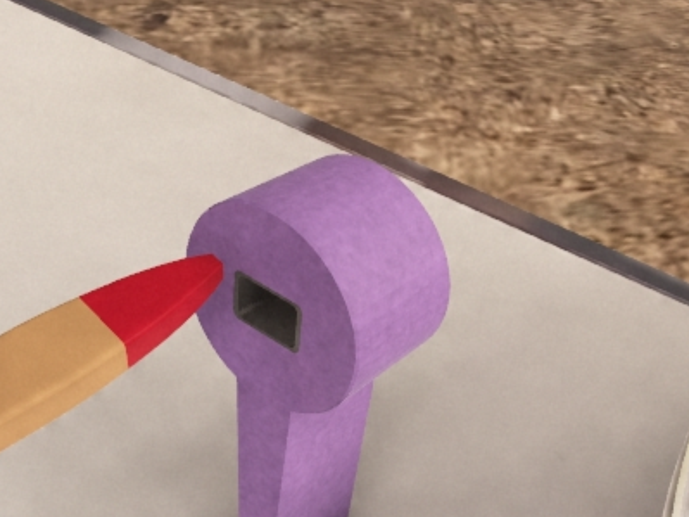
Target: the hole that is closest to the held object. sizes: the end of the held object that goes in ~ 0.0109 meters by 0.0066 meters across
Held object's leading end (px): (217, 266)
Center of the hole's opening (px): (266, 311)
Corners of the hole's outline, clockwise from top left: (239, 273), (297, 308), (294, 349), (237, 315)
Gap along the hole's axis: 3.4 mm
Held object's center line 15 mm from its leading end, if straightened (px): (138, 306)
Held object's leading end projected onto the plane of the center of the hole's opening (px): (234, 257)
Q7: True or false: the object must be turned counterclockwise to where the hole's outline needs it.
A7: True
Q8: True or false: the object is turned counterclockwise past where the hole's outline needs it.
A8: False
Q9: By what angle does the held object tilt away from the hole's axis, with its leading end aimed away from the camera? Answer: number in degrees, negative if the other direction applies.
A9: -12
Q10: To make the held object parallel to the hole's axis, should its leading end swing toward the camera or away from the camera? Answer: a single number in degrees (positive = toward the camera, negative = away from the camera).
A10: -12
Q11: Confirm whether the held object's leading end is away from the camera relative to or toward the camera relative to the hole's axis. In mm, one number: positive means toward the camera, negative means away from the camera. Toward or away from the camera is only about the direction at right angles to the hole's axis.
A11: -0.4
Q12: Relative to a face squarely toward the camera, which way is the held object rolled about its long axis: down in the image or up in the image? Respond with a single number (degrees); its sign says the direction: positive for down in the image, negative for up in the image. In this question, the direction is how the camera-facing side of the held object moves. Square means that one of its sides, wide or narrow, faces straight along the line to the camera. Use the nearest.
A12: -34
